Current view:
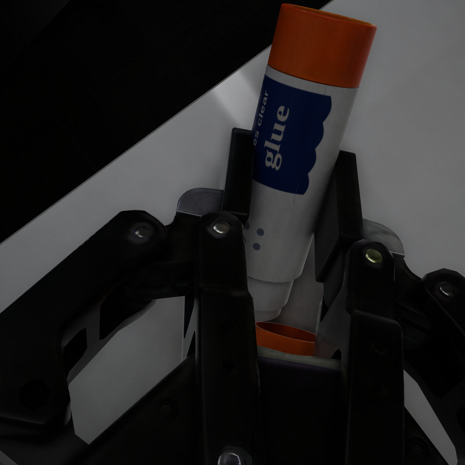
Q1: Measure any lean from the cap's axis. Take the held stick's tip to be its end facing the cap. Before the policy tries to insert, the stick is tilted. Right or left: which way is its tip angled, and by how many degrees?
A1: Left, 3 degrees
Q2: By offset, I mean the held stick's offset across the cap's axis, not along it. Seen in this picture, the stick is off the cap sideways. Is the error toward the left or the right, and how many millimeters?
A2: Toward the left, 15.3 mm
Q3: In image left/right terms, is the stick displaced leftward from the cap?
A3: Yes
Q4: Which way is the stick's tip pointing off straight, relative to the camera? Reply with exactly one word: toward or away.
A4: away
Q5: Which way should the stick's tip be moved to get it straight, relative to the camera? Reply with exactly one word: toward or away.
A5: toward
